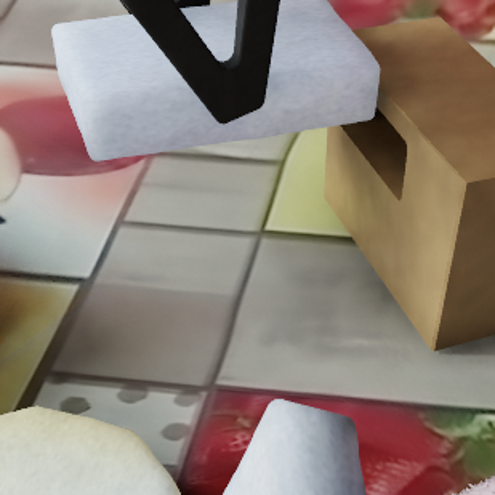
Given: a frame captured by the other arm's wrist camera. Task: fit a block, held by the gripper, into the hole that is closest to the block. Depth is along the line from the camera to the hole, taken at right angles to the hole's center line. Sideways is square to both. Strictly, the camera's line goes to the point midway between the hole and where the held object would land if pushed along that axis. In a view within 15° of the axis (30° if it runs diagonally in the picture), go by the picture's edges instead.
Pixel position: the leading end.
(349, 54)
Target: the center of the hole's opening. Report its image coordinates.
(370, 133)
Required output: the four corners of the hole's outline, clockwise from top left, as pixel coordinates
(342, 66), (408, 143), (400, 203), (338, 124)
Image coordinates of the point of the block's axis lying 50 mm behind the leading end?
(197, 73)
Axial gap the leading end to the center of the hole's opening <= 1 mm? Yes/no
Yes
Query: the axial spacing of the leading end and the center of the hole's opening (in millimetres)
0.9 mm
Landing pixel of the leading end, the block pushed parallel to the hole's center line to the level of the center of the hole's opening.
(351, 53)
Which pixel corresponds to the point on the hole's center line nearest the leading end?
(368, 133)
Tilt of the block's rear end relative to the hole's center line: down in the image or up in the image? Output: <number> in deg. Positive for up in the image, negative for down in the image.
1
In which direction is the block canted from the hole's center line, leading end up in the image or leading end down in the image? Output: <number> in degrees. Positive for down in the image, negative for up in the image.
1
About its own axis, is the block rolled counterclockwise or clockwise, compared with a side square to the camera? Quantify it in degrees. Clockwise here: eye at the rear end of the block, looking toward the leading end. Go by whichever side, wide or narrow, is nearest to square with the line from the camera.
Clockwise, 25°
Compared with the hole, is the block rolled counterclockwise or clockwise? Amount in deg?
Clockwise, 2°
